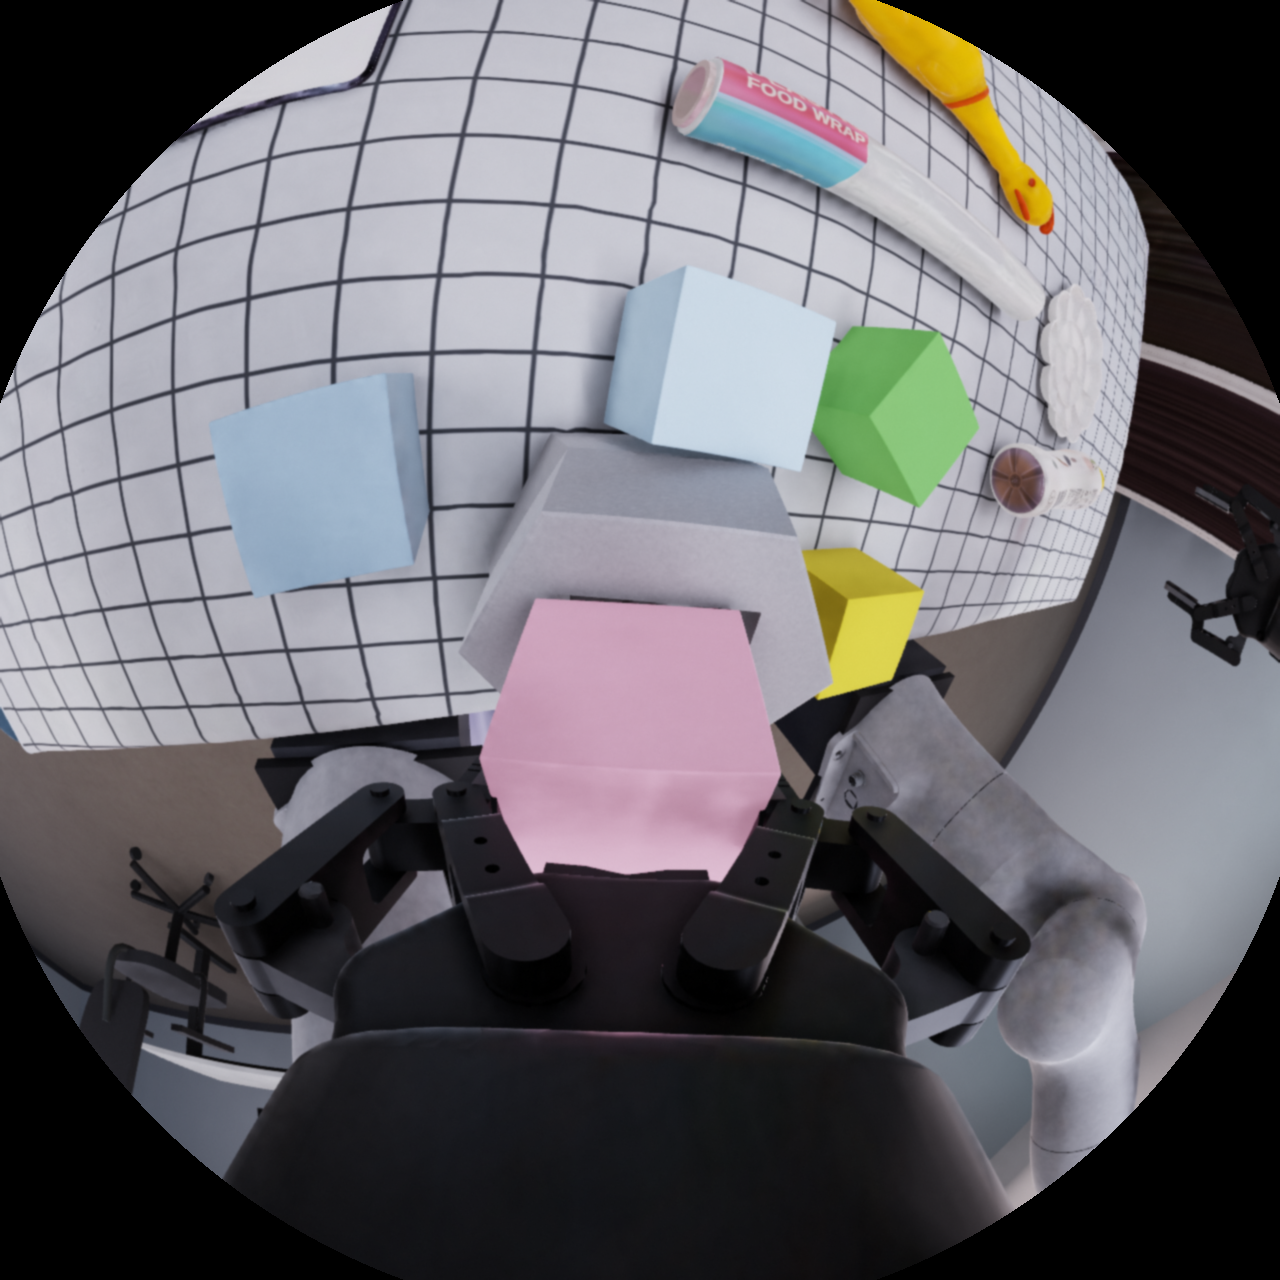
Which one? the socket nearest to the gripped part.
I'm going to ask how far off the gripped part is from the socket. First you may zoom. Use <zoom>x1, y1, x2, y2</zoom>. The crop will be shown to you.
<zoom>400, 430, 930, 960</zoom>
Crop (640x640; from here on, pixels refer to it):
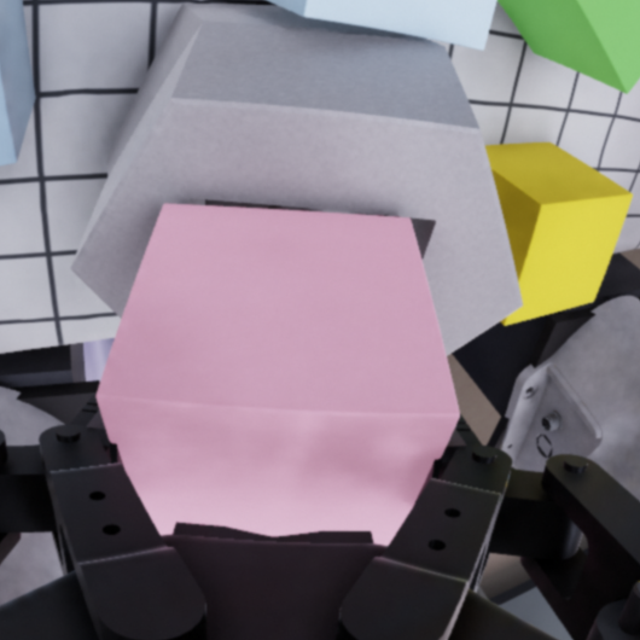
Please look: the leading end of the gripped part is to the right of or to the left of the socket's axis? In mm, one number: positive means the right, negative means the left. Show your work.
Leading end at [281, 303], socket at [302, 290]
Gap along the axis ≈ 10.0 mm
Pushed straight in, it lands at [282, 279]
Its miss has a component of 19.8 px to the left
Scale that way ≈ 3.04 px/mm
Offset = 19.8 / 3.04 = 6.5 mm
So: -6.5
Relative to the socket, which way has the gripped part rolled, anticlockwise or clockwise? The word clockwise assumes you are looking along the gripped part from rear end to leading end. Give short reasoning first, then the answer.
Across its leading end, its midline runs from [171, 296] to [390, 309]
Matched to the socket, that would run from [171, 294] to [390, 311]
So it's rolled about 2° anticlockwise
So: Anticlockwise
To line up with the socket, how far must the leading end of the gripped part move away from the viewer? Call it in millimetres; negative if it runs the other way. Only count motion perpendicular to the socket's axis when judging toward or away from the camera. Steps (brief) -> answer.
Leading end at [281, 303], socket at [302, 290]
Gap along the axis ≈ 10.0 mm
Pushed straight in, it lands at [282, 279]
Its miss has a component of 10.3 px toward the viewer
Scale that way ≈ 1.98 px/mm
Offset = 10.3 / 1.98 = 5.2 mm
So: +5.2
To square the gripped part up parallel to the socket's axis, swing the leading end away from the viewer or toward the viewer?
Toward
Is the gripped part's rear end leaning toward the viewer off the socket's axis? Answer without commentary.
Yes
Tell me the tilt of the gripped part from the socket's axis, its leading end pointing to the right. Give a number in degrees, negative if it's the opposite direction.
-1
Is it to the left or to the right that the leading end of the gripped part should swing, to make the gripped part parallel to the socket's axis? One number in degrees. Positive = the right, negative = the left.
+1
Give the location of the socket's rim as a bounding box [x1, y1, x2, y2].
[188, 198, 436, 358]
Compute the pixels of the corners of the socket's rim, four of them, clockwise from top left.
[188, 198], [436, 220], [385, 358], [197, 344]
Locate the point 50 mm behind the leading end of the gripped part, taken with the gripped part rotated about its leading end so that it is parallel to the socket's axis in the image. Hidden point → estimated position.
[272, 449]
